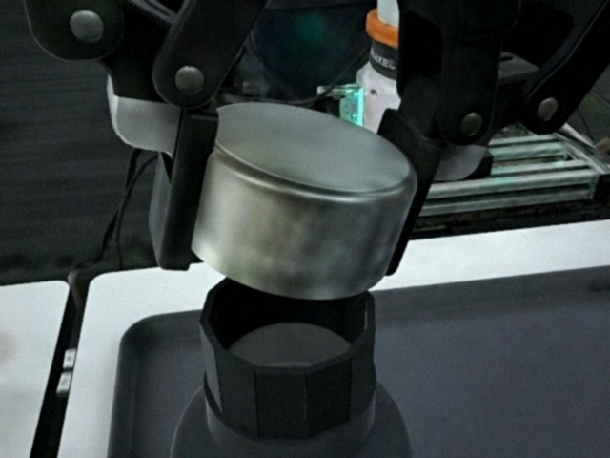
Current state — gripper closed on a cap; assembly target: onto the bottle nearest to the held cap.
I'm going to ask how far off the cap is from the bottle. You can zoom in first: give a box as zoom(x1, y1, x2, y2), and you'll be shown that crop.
zoom(30, 70, 380, 420)
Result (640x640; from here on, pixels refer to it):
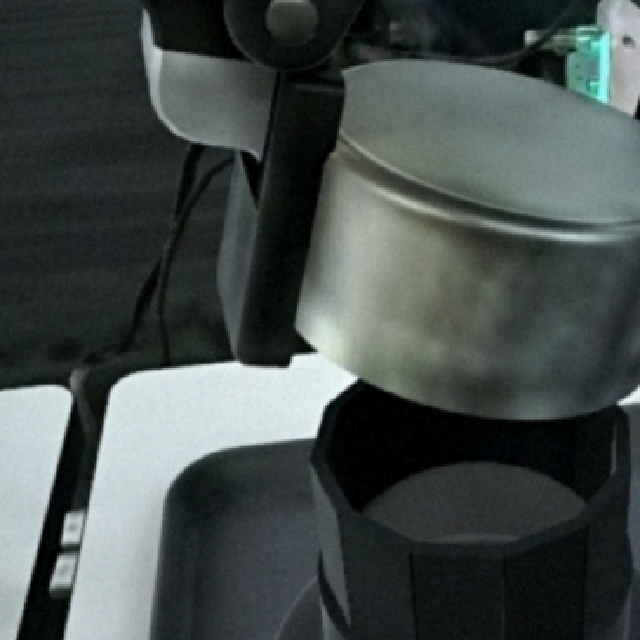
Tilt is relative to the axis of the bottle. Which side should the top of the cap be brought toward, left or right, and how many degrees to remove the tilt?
Left, 14°
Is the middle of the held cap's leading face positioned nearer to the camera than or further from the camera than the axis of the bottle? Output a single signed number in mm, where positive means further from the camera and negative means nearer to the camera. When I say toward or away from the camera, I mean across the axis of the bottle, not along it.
3.7
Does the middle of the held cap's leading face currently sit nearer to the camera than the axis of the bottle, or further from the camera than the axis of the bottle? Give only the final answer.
Further
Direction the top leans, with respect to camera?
Away from the camera.
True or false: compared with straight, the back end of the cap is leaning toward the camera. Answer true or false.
false
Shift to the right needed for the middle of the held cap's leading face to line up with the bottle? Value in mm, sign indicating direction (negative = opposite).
0.1
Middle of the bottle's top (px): [473, 437]
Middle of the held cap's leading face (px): [468, 303]
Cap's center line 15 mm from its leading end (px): [494, 200]
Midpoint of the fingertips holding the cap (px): [439, 348]
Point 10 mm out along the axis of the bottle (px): [471, 379]
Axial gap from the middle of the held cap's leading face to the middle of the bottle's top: 19.6 mm
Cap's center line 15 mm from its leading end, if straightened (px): [465, 201]
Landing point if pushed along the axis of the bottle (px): [471, 419]
